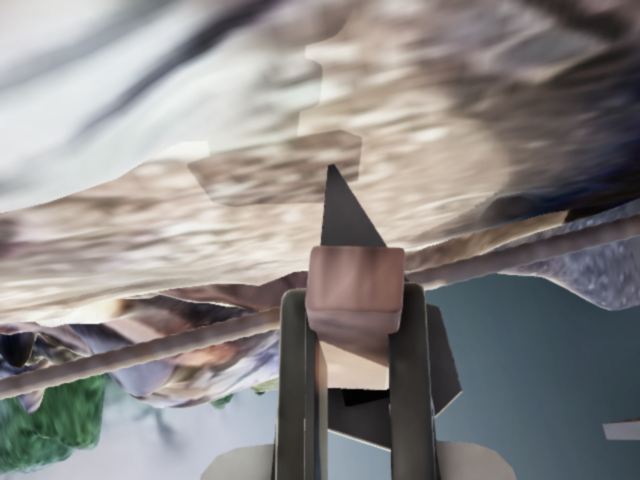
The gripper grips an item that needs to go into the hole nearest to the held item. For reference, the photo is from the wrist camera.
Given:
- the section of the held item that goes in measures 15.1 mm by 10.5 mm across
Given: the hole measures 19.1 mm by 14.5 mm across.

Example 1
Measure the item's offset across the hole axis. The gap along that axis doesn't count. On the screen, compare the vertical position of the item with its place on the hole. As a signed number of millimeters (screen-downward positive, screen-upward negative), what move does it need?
-1 mm
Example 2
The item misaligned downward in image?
Yes
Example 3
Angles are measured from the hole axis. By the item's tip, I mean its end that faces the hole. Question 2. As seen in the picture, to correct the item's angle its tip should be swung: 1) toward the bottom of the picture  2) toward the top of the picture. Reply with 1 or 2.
2
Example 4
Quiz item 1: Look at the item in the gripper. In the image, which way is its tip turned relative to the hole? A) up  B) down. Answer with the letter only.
B
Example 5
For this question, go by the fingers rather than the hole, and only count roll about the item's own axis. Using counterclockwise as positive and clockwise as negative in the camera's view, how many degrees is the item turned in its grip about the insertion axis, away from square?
-4°
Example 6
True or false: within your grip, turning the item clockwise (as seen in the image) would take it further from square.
True
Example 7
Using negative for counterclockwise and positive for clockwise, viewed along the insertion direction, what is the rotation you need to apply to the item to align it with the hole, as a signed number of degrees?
-15°
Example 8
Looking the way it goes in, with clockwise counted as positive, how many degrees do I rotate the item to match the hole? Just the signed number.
-15
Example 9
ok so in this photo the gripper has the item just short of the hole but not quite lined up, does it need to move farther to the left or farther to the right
farther to the right
